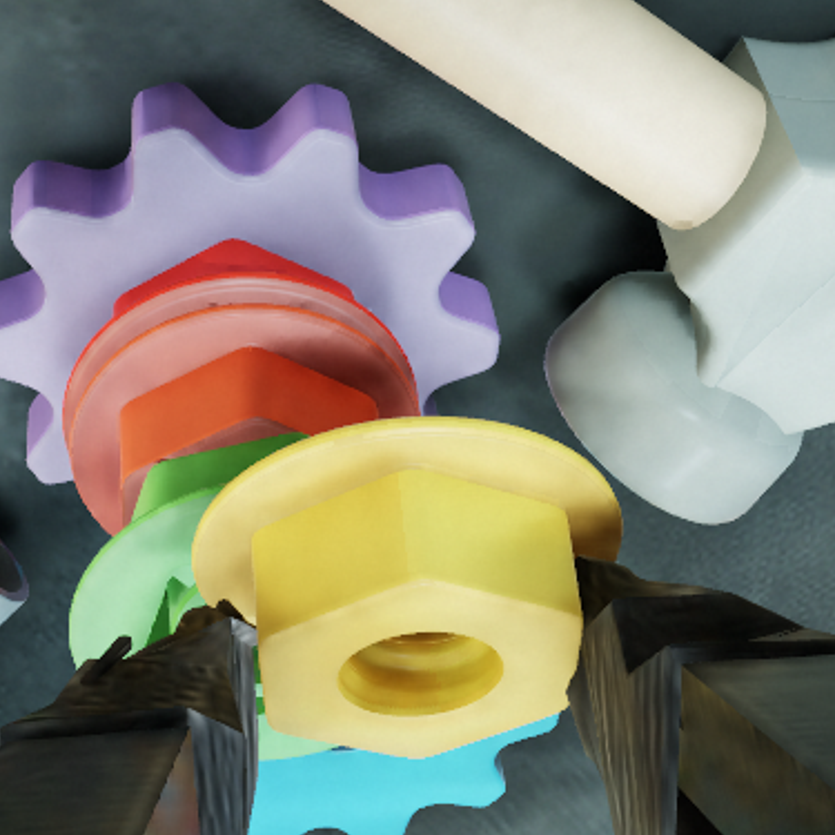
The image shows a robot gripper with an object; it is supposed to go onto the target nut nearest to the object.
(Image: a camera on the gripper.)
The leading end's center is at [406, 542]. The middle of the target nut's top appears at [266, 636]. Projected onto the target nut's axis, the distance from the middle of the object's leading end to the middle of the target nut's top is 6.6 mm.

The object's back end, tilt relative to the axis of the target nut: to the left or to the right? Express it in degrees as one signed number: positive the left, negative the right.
3

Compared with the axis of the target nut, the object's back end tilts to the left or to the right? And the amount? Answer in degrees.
left, 3°

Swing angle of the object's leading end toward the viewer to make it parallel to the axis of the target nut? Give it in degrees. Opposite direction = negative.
-13

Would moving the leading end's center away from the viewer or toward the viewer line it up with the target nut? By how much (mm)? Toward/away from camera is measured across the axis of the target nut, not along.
away, 15.4 mm

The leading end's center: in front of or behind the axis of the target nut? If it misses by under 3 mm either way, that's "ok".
in front

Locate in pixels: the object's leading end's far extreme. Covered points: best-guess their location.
[415, 651]

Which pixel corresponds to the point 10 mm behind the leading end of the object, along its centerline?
[417, 650]

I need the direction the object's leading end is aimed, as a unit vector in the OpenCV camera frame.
[-0.07, -0.81, 0.58]

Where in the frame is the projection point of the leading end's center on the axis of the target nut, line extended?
[272, 691]

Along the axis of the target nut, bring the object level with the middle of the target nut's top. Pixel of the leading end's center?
[396, 489]
